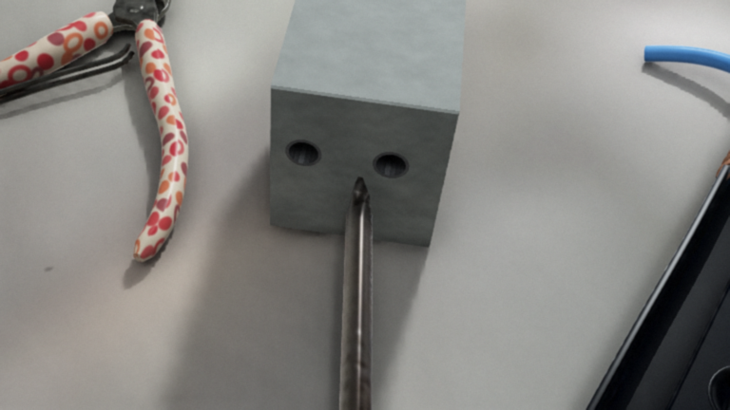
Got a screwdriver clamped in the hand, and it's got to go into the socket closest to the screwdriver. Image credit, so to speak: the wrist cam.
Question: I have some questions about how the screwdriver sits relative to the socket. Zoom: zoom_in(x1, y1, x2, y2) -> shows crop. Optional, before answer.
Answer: zoom_in(330, 110, 490, 270)
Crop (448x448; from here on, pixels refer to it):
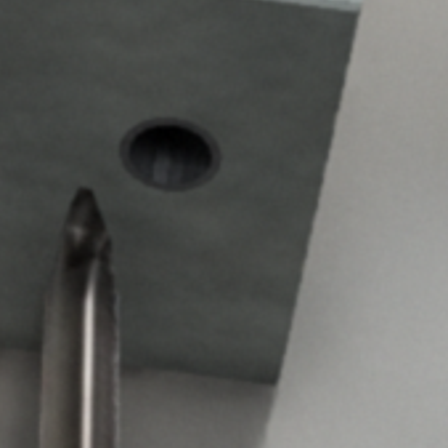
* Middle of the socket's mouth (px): (170, 155)
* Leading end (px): (84, 193)
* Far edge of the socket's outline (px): (165, 184)
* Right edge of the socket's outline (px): (212, 161)
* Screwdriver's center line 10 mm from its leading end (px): (82, 288)
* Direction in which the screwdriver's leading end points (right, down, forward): [0.01, -0.69, 0.73]
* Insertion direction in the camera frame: [0.11, -0.73, 0.67]
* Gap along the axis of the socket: 3.0 mm
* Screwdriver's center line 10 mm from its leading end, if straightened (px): (68, 294)
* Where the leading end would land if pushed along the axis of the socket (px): (88, 164)

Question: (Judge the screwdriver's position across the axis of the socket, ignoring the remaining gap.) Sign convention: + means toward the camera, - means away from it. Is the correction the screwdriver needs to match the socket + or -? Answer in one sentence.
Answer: The correction is +.

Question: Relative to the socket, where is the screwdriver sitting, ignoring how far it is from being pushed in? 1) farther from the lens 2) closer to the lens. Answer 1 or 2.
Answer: 1

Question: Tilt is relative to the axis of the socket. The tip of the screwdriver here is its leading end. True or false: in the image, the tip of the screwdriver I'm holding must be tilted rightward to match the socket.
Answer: True

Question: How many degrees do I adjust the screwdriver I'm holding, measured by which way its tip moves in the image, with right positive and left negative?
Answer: 6°

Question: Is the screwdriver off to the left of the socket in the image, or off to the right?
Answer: It's off to the left.

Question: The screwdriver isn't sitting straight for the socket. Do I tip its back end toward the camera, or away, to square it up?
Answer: Away

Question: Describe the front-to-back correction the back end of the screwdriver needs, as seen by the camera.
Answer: Leaning away from the camera
